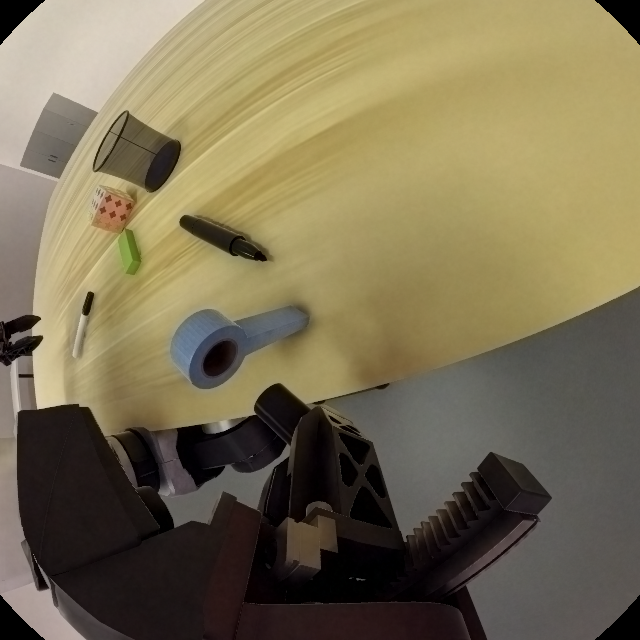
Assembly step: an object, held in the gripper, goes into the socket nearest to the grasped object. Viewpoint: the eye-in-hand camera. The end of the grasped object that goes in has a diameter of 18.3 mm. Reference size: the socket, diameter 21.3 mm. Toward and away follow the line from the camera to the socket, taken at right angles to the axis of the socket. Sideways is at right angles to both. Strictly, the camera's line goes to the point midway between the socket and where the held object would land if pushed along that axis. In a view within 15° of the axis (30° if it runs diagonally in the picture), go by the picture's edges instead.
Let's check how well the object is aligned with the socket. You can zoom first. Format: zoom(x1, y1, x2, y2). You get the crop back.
zoom(200, 300, 360, 460)
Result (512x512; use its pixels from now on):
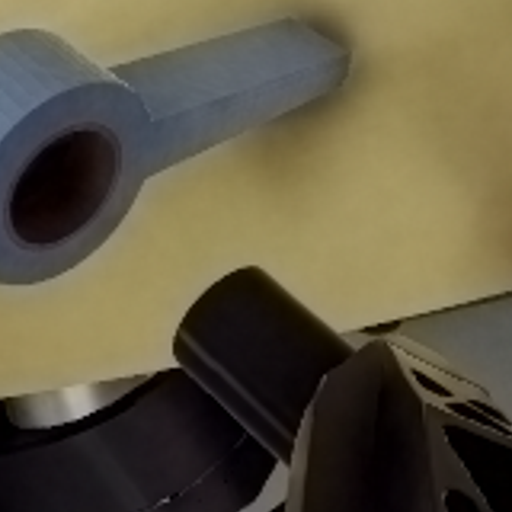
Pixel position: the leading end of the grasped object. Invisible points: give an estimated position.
(219, 314)
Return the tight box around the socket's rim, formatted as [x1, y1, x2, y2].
[10, 130, 115, 244]
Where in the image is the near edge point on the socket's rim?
(32, 159)
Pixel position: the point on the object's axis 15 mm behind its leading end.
(293, 382)
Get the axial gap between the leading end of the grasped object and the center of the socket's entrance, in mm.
33.8 mm
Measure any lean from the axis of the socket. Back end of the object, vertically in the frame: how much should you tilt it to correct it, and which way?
4°, up
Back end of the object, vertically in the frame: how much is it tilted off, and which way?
4°, down
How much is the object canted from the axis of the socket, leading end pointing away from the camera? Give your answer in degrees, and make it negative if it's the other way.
0
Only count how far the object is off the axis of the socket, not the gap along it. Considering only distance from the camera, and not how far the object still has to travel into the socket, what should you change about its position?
Move it closer to the camera
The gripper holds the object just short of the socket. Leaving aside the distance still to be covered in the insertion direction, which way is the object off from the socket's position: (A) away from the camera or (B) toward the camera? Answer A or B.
A
